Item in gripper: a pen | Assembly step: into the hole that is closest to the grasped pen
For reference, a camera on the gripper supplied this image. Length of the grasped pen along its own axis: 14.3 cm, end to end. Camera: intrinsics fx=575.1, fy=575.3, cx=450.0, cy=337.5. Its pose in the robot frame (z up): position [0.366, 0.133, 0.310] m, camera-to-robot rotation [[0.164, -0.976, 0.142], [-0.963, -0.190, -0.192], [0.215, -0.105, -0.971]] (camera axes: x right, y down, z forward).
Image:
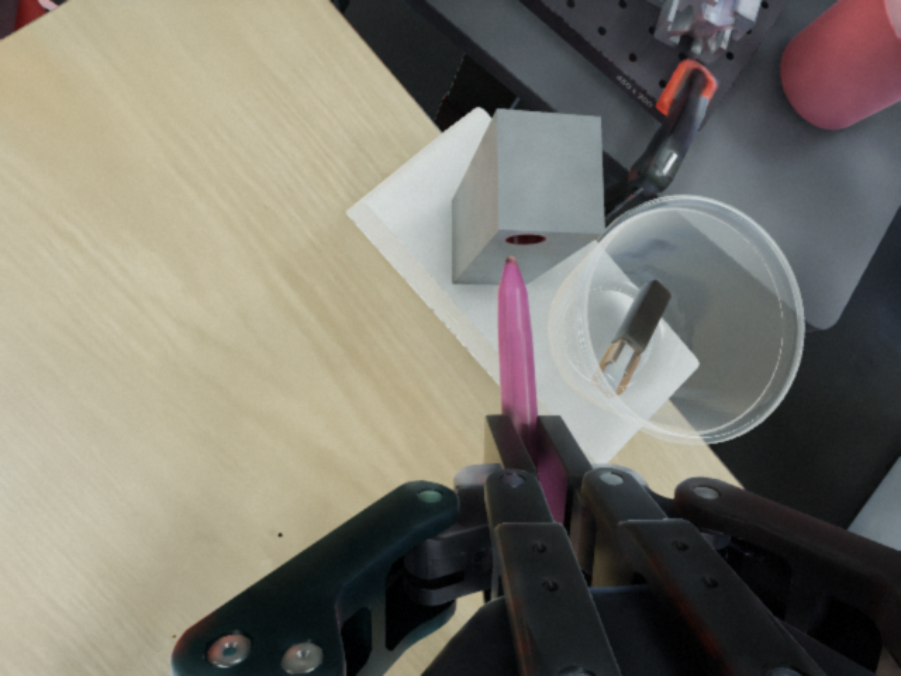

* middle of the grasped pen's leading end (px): (510, 256)
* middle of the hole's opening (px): (525, 239)
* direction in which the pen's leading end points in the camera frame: [-0.01, -0.93, 0.36]
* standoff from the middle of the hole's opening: 5.7 mm
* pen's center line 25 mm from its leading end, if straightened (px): (511, 331)
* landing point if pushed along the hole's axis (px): (510, 240)
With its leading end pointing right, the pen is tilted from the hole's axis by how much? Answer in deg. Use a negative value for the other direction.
-2
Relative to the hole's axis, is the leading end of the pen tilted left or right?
left
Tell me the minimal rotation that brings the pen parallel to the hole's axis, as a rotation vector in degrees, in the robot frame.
[3, -14, 3]
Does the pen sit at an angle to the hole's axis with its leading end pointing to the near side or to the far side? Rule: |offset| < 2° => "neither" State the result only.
far side
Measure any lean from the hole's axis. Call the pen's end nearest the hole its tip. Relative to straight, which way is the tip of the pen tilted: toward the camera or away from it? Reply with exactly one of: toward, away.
away
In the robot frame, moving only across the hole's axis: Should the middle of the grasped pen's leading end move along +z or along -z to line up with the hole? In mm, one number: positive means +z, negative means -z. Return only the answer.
1.9
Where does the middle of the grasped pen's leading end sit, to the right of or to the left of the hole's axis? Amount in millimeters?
5.1 mm left
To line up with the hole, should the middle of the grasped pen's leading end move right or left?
right
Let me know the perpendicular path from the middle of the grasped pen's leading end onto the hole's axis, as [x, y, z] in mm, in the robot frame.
[0.8, -4.7, 1.9]
